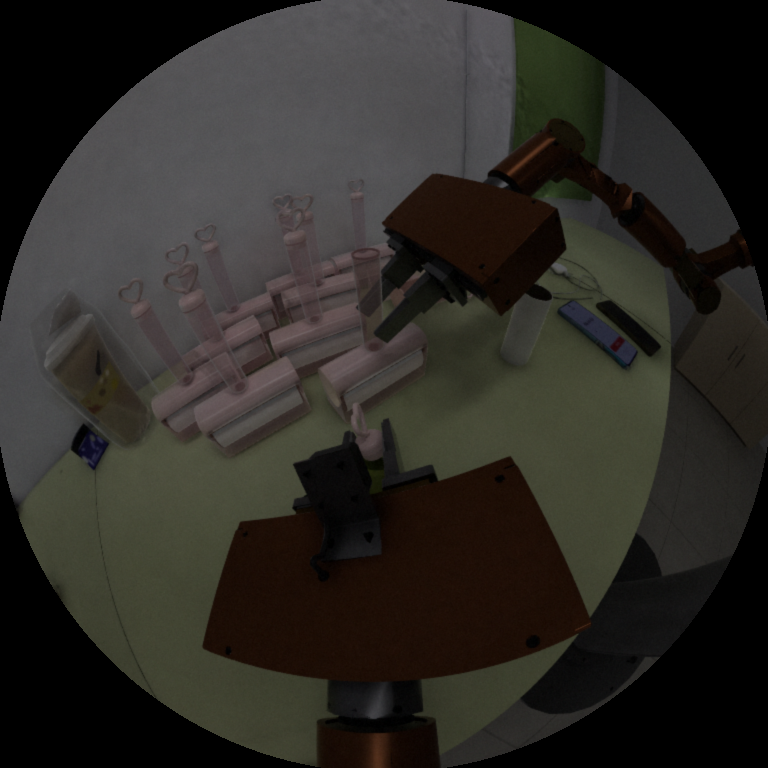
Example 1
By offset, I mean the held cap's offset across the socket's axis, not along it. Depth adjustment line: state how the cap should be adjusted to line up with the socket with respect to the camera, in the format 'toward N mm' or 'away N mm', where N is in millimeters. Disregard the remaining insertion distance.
away 3.1 mm

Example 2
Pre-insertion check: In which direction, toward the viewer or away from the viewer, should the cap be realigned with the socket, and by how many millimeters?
Away from the viewer, 3.1 mm

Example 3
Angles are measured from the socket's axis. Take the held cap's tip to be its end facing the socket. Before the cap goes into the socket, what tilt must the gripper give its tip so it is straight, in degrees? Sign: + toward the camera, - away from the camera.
+17°

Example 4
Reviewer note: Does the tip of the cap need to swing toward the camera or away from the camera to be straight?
The tip needs to swing 17° toward the camera.

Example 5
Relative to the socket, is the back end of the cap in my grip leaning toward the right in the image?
No
